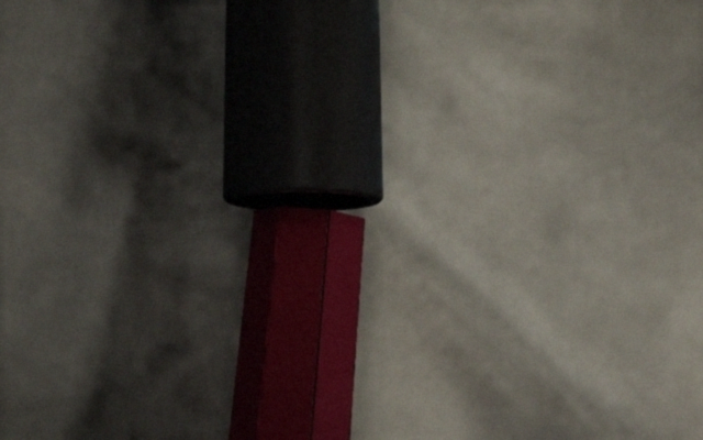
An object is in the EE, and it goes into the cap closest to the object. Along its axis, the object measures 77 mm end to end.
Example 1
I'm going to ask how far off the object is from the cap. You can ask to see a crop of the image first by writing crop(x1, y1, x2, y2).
crop(150, 90, 490, 430)
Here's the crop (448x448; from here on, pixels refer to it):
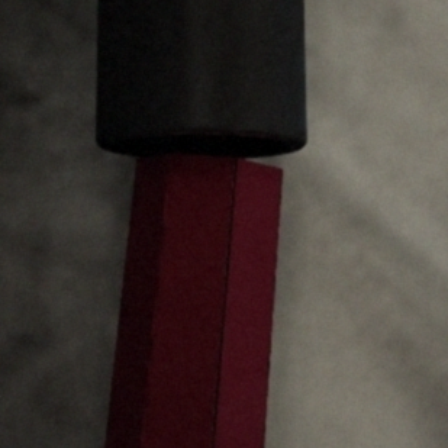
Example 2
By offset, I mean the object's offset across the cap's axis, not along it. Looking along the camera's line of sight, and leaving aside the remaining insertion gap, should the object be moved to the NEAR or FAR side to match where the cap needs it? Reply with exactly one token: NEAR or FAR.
NEAR
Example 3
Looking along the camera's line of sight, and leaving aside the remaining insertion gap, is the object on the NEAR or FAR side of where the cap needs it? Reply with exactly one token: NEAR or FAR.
FAR
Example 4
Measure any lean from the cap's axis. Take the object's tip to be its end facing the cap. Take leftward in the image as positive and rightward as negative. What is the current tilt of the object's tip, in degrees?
-5°
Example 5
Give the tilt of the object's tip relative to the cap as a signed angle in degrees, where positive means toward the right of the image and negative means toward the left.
+5°
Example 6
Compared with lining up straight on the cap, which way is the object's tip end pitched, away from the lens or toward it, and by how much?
Away from the lens, 4°
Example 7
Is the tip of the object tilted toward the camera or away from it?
away
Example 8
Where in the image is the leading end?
[212, 169]
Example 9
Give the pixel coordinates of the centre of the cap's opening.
[203, 147]
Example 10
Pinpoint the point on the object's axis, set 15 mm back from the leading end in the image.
[196, 352]
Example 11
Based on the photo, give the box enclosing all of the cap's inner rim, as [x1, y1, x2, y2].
[113, 133, 290, 158]
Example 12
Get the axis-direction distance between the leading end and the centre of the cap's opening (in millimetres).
1.5 mm
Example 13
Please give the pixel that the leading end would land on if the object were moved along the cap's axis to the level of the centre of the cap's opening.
[212, 151]
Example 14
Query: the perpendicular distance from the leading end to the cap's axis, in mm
2.1 mm
